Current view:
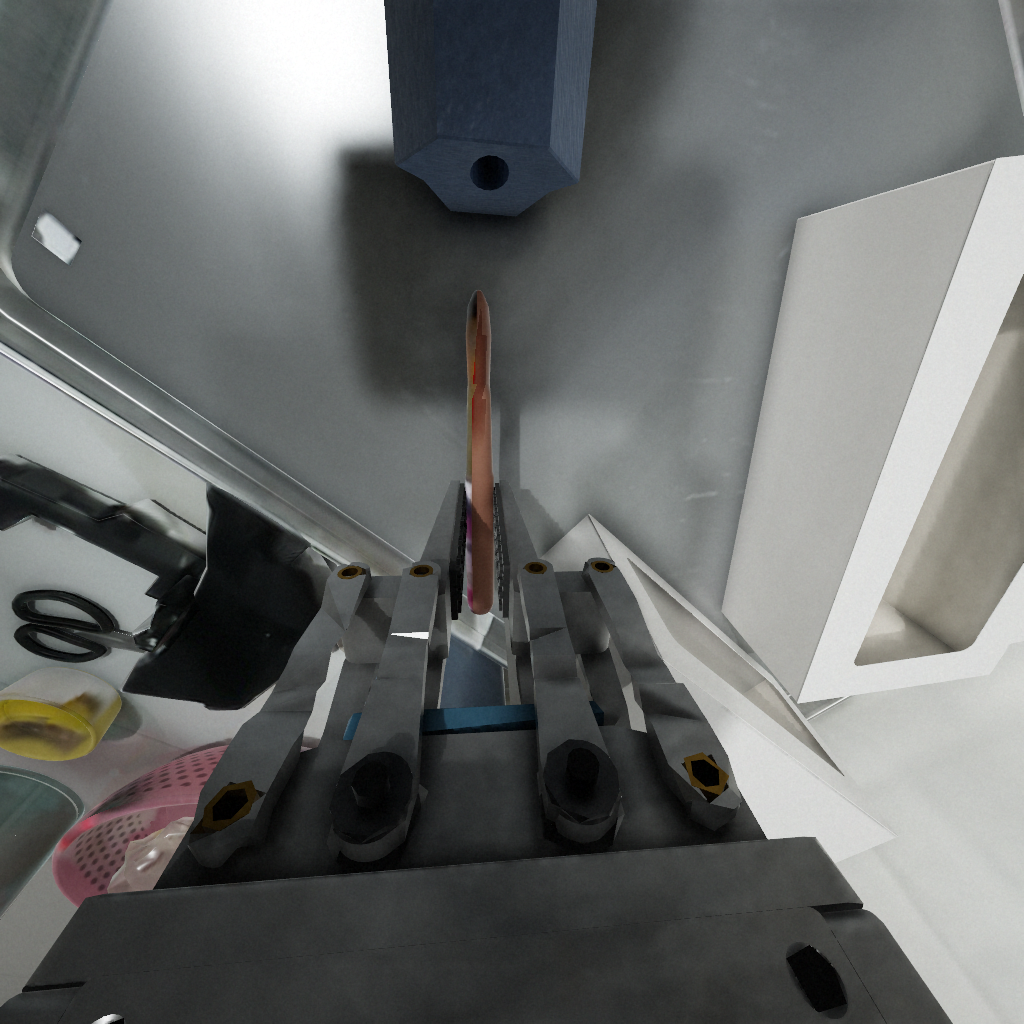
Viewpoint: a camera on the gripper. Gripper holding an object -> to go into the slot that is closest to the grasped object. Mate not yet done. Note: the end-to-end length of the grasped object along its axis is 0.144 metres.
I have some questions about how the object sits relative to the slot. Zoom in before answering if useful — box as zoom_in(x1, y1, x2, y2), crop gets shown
zoom_in(210, 0, 770, 560)
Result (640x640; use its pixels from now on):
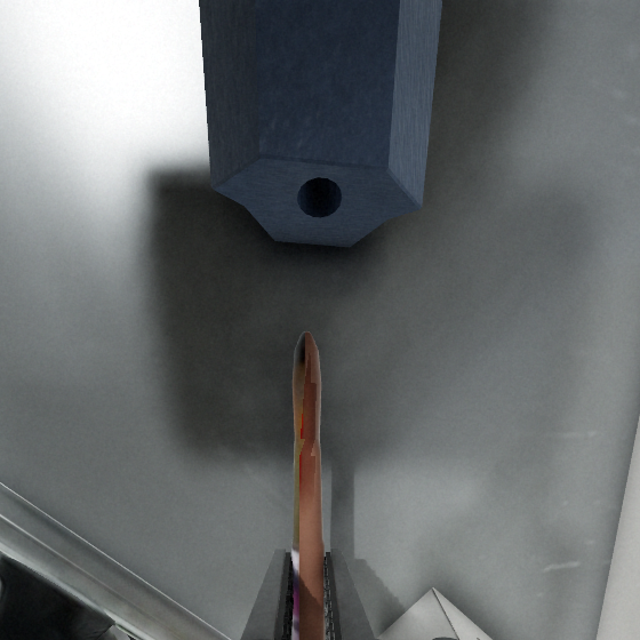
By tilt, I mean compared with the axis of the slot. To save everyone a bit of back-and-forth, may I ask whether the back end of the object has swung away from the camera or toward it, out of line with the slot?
Toward
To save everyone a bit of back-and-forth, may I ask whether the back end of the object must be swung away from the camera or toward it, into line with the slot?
Away
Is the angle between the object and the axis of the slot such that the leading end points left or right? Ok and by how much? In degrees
1.2° left
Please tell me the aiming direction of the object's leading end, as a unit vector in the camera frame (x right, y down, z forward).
[0.02, -0.92, -0.40]
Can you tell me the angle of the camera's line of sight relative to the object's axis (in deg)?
83.7
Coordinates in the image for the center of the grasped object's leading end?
(306, 334)
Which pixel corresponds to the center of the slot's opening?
(319, 200)
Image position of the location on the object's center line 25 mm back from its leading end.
(307, 416)
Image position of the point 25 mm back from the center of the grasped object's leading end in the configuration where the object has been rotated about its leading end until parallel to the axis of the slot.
(305, 415)
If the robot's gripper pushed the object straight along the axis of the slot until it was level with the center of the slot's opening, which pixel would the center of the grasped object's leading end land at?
(307, 201)
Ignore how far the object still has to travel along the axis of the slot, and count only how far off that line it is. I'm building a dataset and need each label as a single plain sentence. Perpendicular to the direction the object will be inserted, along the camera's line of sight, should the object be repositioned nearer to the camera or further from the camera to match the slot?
It should be repositioned nearer to the camera.
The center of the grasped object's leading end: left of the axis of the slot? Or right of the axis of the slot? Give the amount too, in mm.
3.5 mm left
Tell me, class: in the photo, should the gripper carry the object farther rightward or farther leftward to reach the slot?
It should carry it farther rightward.
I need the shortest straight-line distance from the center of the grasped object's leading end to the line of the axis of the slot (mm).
4.2
